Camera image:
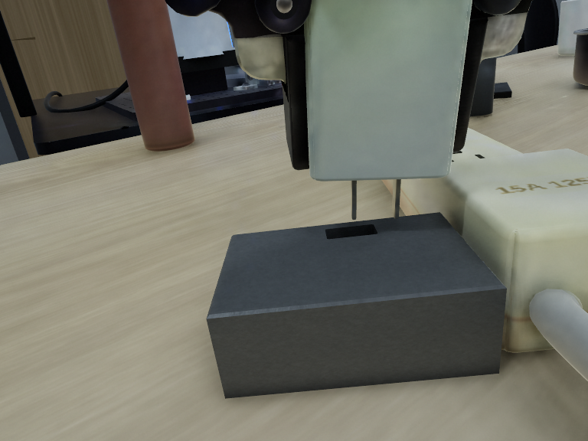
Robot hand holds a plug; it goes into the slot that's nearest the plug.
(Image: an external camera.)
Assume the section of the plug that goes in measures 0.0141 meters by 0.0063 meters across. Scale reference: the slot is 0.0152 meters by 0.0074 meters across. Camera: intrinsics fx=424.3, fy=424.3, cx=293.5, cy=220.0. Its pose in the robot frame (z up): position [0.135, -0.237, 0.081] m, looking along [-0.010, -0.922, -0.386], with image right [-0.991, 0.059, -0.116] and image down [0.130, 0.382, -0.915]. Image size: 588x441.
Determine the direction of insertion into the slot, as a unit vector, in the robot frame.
[0.00, 0.00, -1.00]
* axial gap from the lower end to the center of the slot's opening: 3.0 mm
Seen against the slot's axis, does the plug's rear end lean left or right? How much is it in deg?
3 deg right
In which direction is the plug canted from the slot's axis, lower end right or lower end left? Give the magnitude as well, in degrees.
3 deg left
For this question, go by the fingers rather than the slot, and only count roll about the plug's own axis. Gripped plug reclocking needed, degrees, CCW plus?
+12°
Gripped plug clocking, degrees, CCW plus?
-12°
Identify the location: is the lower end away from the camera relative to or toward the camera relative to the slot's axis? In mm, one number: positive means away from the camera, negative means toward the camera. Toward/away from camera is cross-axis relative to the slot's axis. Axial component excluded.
4.2
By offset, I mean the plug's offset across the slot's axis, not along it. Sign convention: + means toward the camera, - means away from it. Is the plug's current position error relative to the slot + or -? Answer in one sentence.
The error is -.
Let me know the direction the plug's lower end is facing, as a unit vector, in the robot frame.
[0.04, -0.07, -1.00]
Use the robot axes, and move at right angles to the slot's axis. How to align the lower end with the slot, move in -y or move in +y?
+y
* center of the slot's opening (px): x=350, y=231
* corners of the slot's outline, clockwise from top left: x=325, y=229, x=373, y=224, x=378, y=233, x=326, y=239
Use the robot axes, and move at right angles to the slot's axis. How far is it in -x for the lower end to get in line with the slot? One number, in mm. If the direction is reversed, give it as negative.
-8.0
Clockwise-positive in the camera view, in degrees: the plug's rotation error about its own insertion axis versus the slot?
6°
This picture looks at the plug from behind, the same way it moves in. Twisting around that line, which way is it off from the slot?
Clockwise.
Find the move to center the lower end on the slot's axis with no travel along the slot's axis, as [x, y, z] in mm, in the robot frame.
[8.0, 2.8, 0.0]
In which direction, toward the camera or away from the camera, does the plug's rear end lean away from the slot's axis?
toward
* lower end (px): x=374, y=215
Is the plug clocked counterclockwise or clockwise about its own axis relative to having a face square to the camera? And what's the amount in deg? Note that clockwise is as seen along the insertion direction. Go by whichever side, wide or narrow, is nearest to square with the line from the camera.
5 deg counterclockwise
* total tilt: 5 deg
